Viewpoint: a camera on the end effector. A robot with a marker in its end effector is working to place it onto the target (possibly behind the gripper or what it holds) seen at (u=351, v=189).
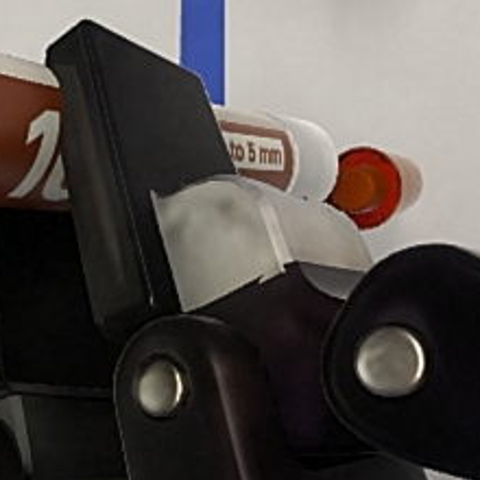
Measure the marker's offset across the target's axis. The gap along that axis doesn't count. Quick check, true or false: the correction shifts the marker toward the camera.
True

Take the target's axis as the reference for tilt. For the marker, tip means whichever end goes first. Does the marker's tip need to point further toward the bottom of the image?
No

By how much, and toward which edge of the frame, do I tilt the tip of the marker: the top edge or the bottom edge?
2° toward the top edge
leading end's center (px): (294, 166)
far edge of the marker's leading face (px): (252, 169)
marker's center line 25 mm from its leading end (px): (223, 160)
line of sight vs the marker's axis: 27°
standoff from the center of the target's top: 23.2 mm
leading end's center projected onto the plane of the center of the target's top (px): (343, 165)
